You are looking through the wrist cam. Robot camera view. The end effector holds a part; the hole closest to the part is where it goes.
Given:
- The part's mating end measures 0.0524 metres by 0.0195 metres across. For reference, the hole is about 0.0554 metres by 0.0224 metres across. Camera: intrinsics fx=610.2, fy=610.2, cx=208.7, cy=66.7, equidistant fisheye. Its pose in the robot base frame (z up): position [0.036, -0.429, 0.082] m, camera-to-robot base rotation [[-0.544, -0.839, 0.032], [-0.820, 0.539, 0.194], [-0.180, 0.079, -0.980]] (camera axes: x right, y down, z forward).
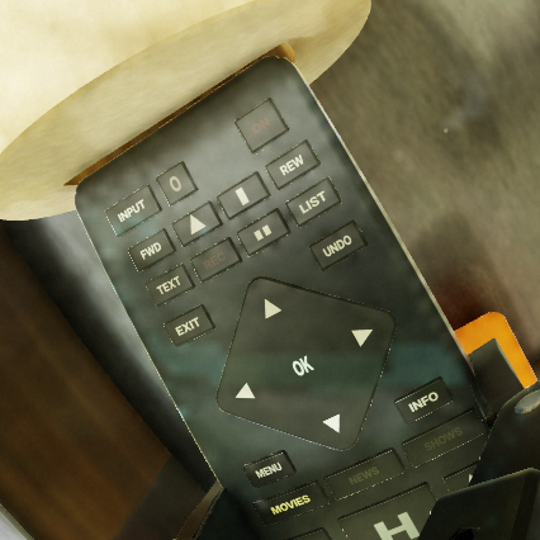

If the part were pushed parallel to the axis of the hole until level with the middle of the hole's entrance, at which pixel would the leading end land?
[180, 118]

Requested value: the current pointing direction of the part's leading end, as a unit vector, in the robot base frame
[0.95, 0.01, -0.32]

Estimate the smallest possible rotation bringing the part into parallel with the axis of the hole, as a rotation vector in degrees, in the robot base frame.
[0, -3, -1]

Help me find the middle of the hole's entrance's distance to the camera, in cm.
12.9 cm

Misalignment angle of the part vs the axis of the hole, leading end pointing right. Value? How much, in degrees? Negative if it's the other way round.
0

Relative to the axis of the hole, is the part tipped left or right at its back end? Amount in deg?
0°

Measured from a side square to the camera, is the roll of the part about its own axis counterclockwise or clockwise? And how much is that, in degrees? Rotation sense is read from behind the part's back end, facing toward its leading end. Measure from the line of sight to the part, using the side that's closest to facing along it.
18° counterclockwise

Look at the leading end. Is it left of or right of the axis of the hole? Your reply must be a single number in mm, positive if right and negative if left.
-0.4

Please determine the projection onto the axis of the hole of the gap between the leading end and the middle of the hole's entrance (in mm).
1.5

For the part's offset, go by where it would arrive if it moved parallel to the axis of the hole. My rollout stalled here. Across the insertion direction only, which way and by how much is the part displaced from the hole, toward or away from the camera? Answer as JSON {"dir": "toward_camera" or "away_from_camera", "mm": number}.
{"dir": "toward_camera", "mm": 4.6}

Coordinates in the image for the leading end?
[183, 124]

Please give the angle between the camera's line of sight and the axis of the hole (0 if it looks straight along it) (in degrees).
76

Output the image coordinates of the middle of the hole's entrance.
[184, 121]

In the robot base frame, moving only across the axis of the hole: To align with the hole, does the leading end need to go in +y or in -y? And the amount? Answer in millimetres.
0.9 mm +y

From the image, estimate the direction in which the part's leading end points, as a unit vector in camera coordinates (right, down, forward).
[-0.47, -0.81, 0.35]

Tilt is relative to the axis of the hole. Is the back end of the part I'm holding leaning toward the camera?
Yes.
